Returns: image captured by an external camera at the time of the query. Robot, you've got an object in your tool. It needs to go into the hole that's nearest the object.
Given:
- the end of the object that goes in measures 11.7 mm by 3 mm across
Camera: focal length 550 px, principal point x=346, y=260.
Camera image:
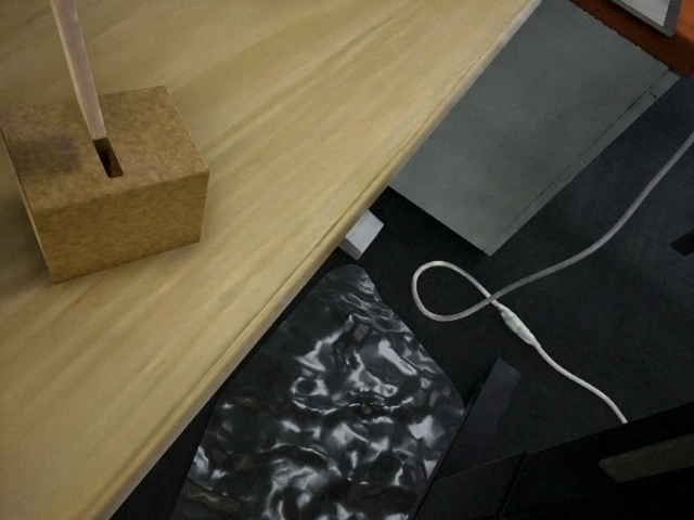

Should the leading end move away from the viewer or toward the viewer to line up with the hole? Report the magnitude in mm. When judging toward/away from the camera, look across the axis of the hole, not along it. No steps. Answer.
toward, 2 mm
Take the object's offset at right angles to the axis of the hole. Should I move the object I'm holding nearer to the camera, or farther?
I should move it nearer.
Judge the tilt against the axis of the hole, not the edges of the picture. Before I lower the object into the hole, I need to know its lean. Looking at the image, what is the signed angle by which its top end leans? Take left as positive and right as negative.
5°
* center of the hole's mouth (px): x=107, y=157
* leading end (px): x=93, y=124
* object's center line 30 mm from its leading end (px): x=65, y=15
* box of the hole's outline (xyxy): [92, 137, 123, 177]
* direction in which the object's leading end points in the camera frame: [-0.22, 0.45, 0.86]
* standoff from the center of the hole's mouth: 9 mm
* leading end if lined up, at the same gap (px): x=105, y=132
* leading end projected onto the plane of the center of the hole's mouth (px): x=96, y=149
